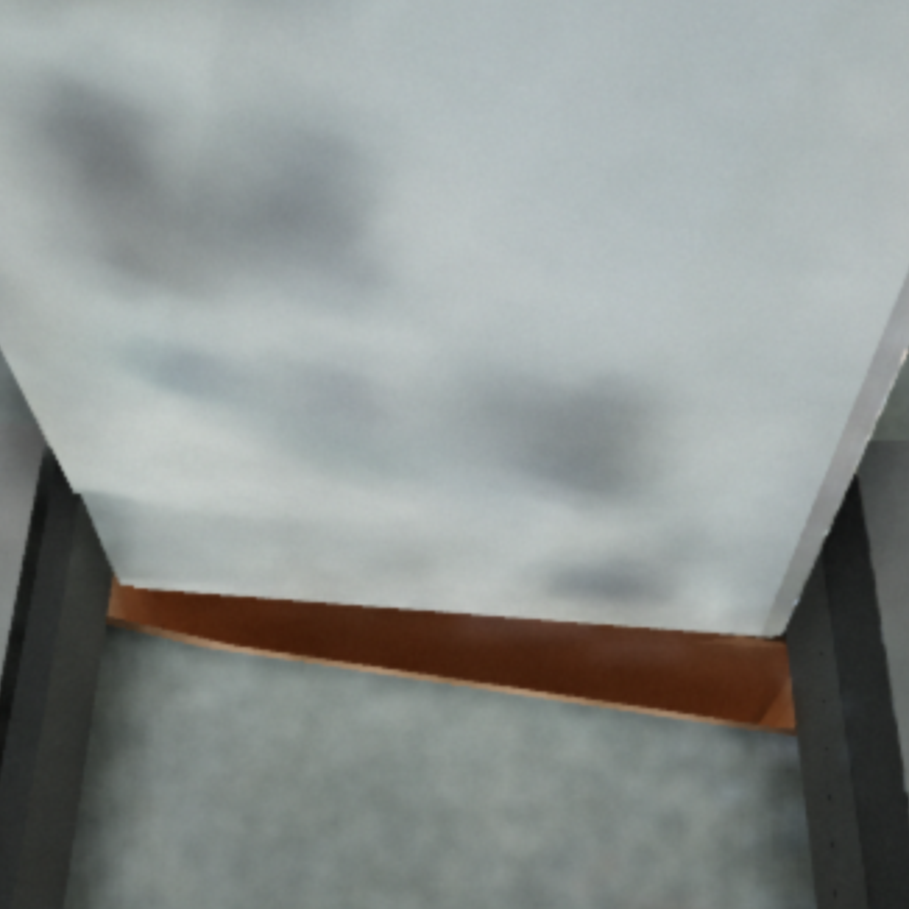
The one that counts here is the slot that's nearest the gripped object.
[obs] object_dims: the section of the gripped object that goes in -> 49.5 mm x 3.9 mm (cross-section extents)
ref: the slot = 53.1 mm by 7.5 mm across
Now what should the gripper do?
Swing the gripped object's back end 3 degrees right, pivoting on its leading end. Turn it 3 degrees clockwise, as seen from its back end. Shift the gripped object 1.5 mm toward the camera. Then push it straight in.
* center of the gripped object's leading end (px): (451, 597)
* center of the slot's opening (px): (454, 635)
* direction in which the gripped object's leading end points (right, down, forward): [0.02, 0.47, 0.88]
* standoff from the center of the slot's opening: 3.5 mm
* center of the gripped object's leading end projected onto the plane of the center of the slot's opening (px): (450, 615)
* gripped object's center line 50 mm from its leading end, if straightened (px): (485, 157)
